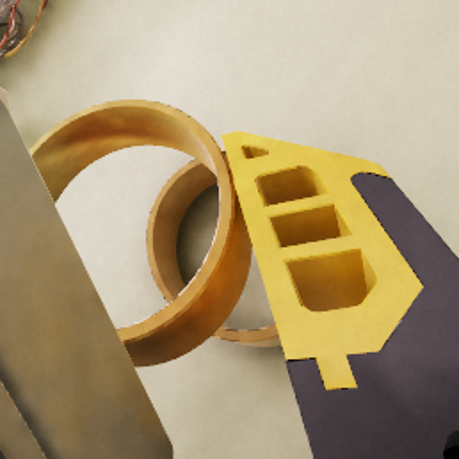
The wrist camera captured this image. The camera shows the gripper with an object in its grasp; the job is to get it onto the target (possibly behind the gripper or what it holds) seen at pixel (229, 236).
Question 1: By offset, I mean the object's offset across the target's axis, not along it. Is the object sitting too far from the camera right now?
Yes
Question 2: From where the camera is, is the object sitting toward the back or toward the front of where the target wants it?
back
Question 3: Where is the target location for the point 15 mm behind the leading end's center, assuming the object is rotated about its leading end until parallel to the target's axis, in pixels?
[106, 223]
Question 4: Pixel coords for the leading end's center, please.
[132, 235]
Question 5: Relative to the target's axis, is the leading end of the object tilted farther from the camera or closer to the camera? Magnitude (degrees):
1 degree farther
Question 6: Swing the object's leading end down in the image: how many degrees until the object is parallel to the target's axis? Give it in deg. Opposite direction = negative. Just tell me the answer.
-11
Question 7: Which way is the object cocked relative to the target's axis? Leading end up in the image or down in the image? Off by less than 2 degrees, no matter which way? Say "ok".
down
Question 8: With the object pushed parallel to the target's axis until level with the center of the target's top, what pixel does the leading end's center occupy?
[187, 262]
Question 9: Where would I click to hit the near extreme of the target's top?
[328, 289]
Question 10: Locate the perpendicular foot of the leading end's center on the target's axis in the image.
[181, 202]
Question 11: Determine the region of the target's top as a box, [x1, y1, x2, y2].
[146, 148, 334, 342]
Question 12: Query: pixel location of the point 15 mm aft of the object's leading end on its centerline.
[112, 215]
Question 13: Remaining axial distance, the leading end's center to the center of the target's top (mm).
42.9 mm
